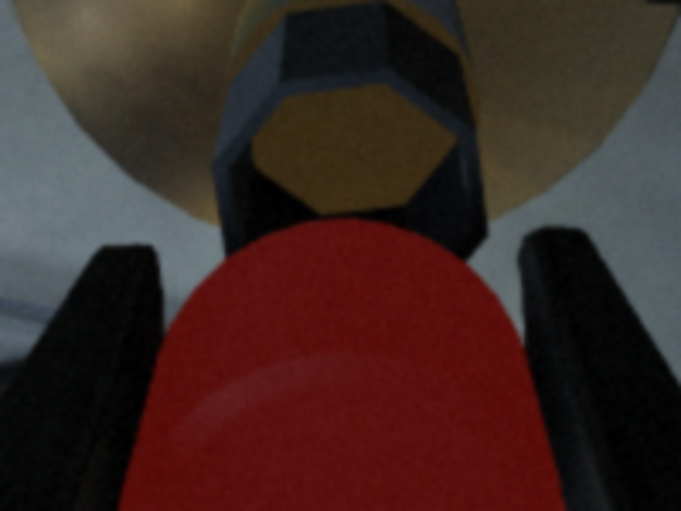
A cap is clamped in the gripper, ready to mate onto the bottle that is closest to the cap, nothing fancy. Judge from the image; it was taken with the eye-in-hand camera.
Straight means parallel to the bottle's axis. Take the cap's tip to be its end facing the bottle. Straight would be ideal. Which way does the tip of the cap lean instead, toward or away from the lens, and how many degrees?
Away from the lens, 6°
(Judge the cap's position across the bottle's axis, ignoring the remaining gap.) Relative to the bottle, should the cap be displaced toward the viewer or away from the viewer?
Toward the viewer
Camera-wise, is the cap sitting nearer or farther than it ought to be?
farther
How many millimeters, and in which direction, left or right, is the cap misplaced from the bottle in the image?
1 mm, left
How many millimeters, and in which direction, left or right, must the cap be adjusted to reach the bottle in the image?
1 mm, right
